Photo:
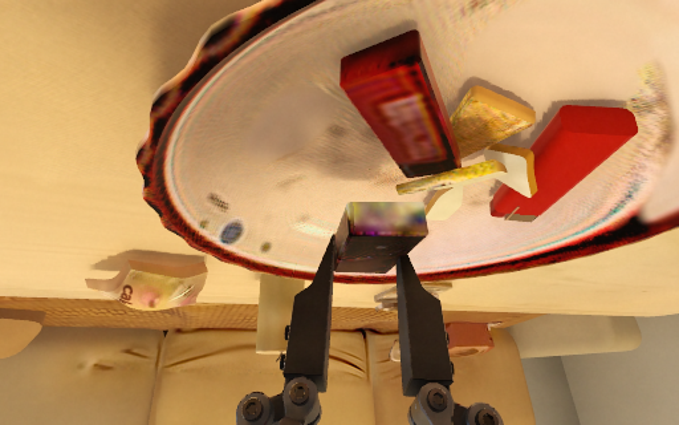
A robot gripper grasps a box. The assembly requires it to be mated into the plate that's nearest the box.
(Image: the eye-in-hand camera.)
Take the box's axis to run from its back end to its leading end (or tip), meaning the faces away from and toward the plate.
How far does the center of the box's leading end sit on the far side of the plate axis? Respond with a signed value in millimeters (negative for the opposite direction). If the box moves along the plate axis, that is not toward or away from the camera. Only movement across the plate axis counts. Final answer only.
-14

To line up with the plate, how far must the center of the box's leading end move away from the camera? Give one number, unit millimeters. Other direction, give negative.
14

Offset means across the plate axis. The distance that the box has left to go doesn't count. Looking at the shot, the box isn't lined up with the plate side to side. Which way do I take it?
Right
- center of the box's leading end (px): (370, 227)
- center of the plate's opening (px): (436, 221)
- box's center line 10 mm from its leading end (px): (372, 250)
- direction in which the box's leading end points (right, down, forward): [-0.04, -0.90, 0.44]

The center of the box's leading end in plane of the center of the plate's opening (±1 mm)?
no
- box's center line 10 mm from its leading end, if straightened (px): (371, 250)
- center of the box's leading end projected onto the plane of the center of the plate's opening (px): (369, 216)
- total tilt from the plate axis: 0 degrees
